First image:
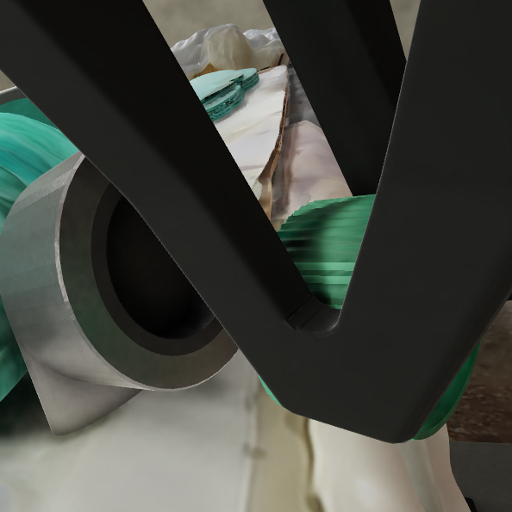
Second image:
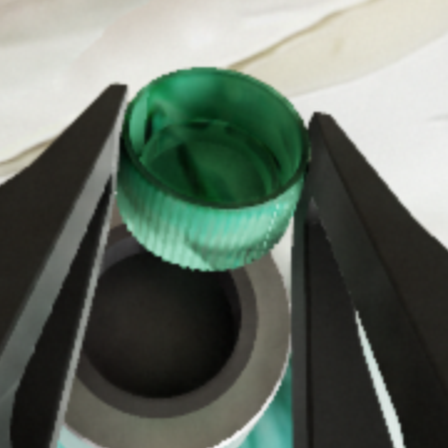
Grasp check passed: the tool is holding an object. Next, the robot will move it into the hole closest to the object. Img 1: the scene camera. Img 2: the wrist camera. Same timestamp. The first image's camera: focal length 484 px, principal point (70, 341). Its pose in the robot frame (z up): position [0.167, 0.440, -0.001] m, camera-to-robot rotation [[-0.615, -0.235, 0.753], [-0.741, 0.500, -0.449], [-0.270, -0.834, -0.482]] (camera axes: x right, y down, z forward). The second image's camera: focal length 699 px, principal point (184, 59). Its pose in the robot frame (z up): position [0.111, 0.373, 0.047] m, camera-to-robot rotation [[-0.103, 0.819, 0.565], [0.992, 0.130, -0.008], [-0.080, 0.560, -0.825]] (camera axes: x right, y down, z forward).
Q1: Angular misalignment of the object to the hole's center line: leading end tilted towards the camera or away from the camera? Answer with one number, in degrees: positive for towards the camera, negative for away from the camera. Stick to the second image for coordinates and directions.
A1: 9.0
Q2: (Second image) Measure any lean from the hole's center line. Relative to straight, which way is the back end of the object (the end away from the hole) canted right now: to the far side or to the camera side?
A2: Far side
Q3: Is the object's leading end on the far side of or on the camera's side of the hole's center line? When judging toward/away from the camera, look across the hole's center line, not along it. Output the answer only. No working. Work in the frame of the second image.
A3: Far side
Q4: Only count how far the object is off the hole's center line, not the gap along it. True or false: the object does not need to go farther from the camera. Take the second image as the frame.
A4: True
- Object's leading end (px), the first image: (309, 308)
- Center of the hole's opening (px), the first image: (173, 257)
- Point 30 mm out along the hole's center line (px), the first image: (315, 224)
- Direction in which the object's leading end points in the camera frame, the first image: [-0.56, -0.13, 0.82]
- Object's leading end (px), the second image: (203, 194)
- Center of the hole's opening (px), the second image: (159, 308)
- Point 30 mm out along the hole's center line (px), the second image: (167, 245)
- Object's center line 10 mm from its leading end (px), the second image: (211, 158)
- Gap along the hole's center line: 28 mm
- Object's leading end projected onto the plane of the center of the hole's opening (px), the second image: (190, 259)
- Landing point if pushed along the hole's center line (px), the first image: (178, 318)
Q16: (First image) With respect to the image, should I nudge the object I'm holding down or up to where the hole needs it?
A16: up
